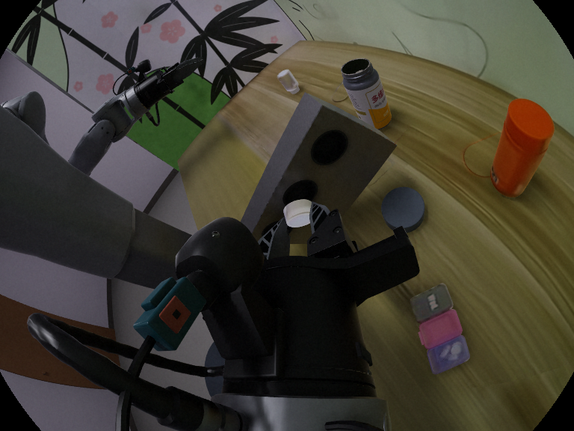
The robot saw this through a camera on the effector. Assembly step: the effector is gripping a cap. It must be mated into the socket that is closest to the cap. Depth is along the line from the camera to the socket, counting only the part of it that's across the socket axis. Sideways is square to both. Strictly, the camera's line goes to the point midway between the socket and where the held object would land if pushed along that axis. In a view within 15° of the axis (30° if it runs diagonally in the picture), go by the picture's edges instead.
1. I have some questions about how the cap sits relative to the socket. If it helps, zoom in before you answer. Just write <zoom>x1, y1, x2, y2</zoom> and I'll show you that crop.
<zoom>240, 150, 340, 250</zoom>
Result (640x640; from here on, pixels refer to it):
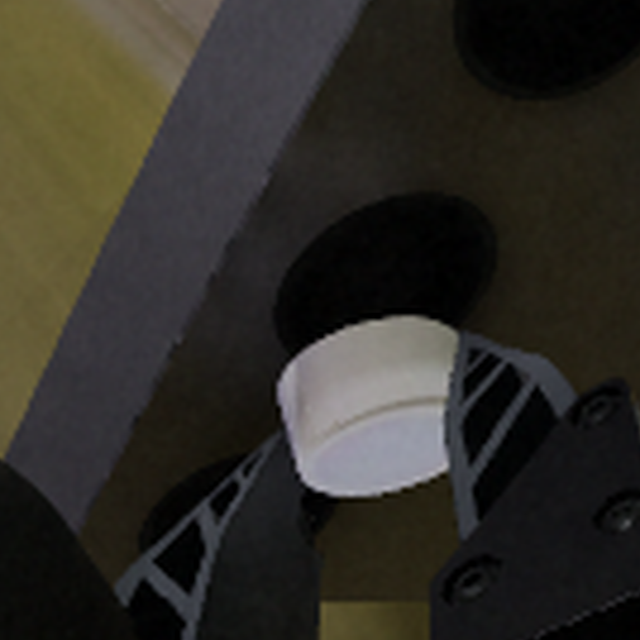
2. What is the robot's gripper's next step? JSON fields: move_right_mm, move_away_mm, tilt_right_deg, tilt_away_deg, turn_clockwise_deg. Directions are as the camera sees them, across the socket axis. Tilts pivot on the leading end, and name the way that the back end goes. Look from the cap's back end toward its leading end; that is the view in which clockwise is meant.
{"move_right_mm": 8.0, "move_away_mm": -7.7, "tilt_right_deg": 10, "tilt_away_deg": -8, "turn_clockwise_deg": 0}
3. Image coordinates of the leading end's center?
x=369, y=367
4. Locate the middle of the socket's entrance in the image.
x=388, y=287
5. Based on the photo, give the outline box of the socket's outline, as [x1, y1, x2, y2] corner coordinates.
[287, 203, 486, 364]
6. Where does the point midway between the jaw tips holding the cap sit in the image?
x=384, y=387
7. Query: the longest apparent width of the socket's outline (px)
216
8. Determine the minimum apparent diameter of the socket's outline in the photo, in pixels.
139
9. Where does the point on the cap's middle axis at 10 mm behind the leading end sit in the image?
x=387, y=427
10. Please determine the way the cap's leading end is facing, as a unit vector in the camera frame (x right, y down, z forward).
[-0.24, -0.86, 0.46]
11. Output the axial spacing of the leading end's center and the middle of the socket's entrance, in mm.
5
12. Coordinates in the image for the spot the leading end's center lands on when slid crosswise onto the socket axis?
x=402, y=311
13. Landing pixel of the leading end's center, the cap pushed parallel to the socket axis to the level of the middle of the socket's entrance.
x=356, y=343
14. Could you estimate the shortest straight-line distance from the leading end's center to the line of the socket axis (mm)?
11
